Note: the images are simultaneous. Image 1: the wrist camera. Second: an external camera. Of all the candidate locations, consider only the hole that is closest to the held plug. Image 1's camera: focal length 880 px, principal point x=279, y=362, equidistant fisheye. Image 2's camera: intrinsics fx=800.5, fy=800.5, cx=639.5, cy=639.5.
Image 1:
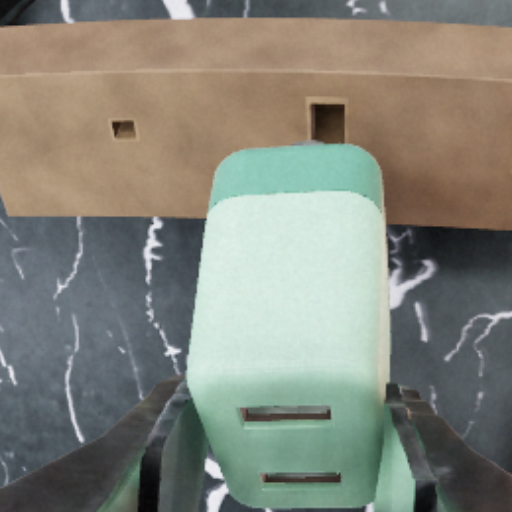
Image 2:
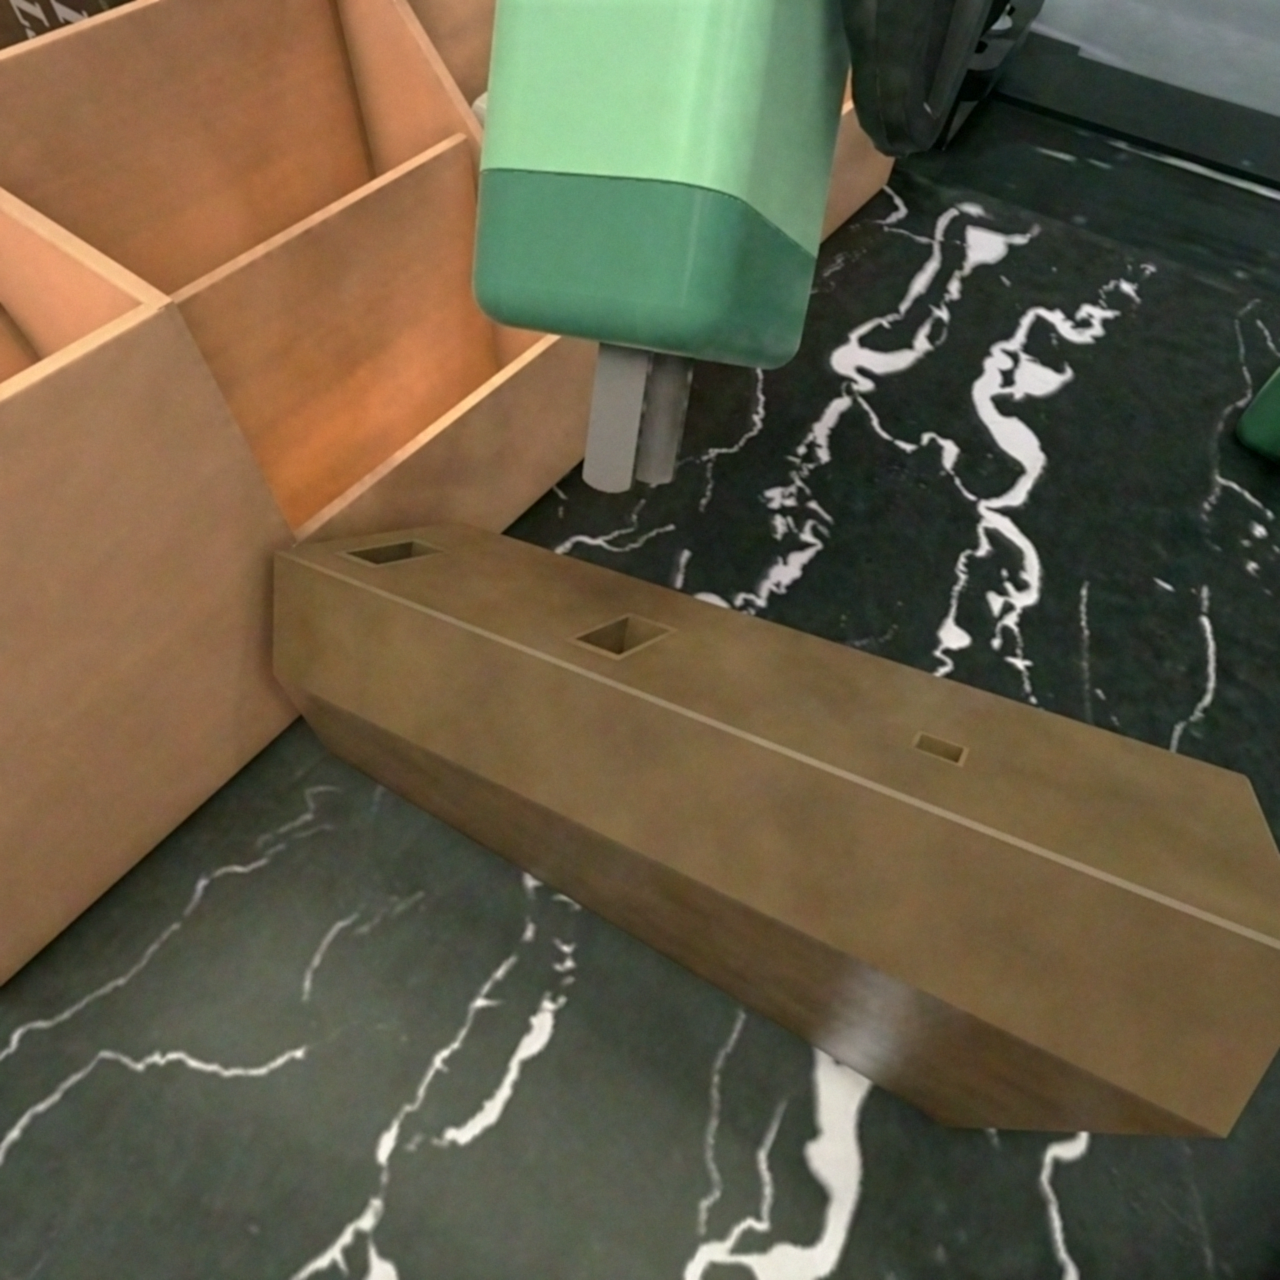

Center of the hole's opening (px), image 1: x=327, y=132
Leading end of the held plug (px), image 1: x=311, y=169
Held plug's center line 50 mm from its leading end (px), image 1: x=297, y=388
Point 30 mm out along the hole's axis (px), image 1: x=318, y=230
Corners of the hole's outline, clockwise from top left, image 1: x=309, y=103, x=344, y=104, x=344, y=159, x=311, y=158
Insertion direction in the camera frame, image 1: [0.09, -0.80, 0.59]
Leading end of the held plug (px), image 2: x=630, y=486
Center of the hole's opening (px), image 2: x=624, y=634
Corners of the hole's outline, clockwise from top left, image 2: x=574, y=638, x=629, y=616, x=670, y=630, x=618, y=655
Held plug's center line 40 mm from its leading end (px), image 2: x=683, y=113
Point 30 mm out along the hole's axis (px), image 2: x=661, y=420
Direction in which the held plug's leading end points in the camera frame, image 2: [-0.15, 0.93, 0.33]
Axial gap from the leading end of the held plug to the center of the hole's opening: 22.2 mm
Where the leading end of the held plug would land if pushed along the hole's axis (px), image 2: x=602, y=652
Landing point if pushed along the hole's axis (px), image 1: x=319, y=99
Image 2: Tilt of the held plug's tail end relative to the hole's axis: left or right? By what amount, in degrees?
Left, 1.2°
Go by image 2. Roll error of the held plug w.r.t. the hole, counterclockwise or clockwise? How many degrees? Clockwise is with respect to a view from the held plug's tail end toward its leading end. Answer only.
Counterclockwise, 5.0°
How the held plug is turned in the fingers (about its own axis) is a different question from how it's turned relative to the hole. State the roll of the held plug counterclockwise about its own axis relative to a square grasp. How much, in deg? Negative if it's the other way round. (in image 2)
+6.4
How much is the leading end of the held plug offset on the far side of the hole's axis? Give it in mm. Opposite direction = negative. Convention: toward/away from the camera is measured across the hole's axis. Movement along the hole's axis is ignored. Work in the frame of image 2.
-8.3
